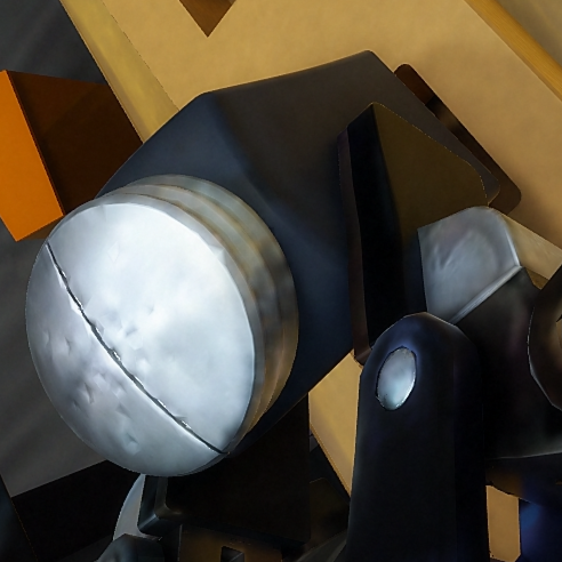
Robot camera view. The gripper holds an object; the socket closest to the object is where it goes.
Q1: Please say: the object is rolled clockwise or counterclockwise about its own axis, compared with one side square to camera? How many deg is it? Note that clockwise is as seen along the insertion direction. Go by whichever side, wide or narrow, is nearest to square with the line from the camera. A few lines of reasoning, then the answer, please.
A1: Across its leading end, its midline runs from [309, 112] to [440, 247]
Square to the camera, that would run from [321, 100] to [426, 257]
So it's rolled about 11° counterclockwise
So: 11° counterclockwise
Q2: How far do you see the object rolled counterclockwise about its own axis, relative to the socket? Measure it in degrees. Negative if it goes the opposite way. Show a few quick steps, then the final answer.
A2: Across its leading end, its midline runs from [309, 112] to [440, 247]
Matched to the socket, that would run from [308, 114] to [441, 246]
So it's rolled about 1° clockwise
So: -1
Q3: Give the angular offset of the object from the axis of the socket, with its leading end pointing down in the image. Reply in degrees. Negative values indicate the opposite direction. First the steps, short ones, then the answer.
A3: Leading end at [374, 179]
50 mm back along its center line: [222, 281]
If it were straight, that would be at [174, 177]
The difference has a component of 103.5 px down in the image
At about 8.05 px/mm, that's 103.5 / 8.05 = 12.9 mm
Its tail end leans asin(12.9 / 50) = 15° that way, so its leading end points up in the image
So: -15
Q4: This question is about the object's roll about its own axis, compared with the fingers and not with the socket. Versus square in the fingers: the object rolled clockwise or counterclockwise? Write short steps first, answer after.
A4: Across its leading end, its midline runs from [309, 112] to [440, 247]
Square in the fingers, that would run from [313, 108] to [436, 251]
So it's rolled about 4° counterclockwise
So: counterclockwise
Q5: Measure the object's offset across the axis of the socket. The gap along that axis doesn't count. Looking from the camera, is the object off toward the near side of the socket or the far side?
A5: Far side
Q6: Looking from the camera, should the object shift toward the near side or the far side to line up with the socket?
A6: Near side
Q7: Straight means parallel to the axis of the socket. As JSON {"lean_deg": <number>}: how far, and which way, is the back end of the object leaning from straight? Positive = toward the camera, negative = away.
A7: {"lean_deg": 7}
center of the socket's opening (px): [398, 191]
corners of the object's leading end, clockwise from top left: [367, 43], [506, 185], [380, 303], [257, 174]
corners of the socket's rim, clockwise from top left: [404, 58], [526, 196], [393, 323], [291, 186]
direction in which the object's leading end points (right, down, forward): [0.35, -0.24, 0.91]
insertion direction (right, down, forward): [0.47, 0.02, 0.88]
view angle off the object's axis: 27°
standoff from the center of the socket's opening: 6.9 mm
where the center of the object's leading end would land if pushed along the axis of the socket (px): [391, 179]
